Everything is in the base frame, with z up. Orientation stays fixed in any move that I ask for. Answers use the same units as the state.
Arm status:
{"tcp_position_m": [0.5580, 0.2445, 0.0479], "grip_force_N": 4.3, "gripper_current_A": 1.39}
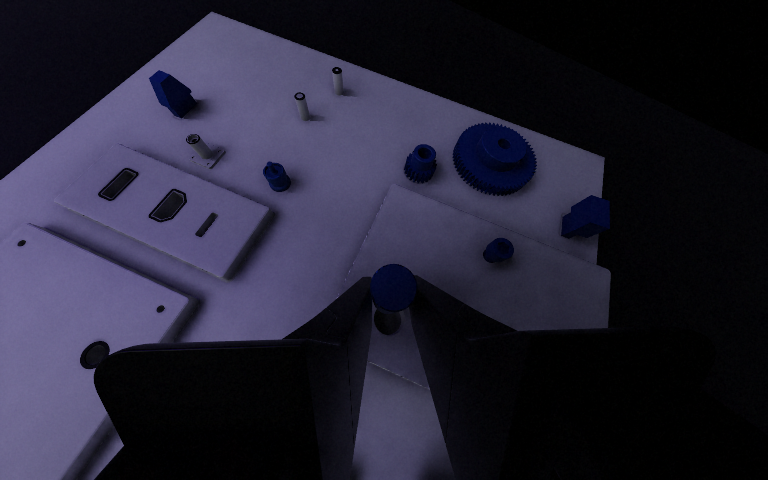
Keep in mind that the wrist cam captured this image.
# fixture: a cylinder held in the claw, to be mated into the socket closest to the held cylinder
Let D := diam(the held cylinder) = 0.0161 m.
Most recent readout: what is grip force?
4.3 N
